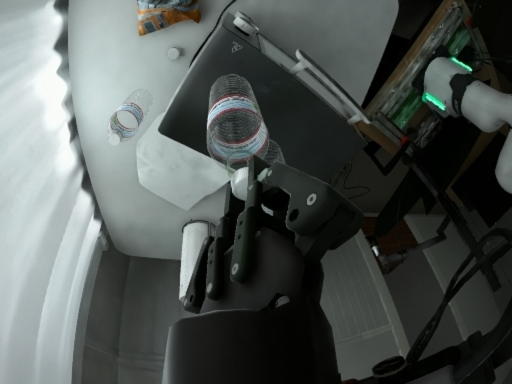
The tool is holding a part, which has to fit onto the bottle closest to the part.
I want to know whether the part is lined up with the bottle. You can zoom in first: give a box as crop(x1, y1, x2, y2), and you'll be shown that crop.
crop(200, 120, 300, 220)
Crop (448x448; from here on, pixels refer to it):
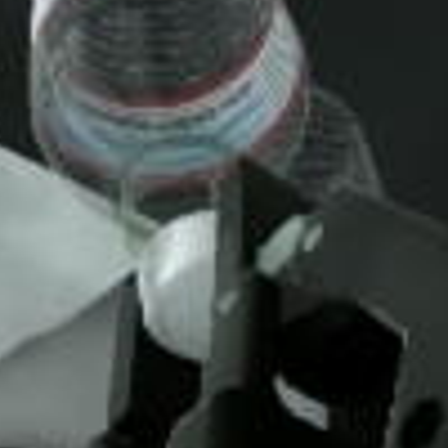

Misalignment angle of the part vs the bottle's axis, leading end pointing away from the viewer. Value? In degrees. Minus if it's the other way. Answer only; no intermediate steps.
-1

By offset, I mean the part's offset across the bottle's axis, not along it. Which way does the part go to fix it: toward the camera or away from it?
Toward the camera, 1.7 mm.

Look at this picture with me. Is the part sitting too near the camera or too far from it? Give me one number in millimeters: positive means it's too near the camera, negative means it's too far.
-1.7 mm

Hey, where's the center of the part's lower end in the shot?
(213,268)

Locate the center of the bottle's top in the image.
(183,195)

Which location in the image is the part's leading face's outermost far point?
(220,321)

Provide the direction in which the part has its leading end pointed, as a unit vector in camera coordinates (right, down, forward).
[-0.16, -0.70, 0.69]

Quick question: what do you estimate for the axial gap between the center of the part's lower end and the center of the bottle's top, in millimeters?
20.5 mm

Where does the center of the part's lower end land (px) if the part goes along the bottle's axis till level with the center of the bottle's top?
(201,200)

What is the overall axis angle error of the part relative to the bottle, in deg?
2 degrees
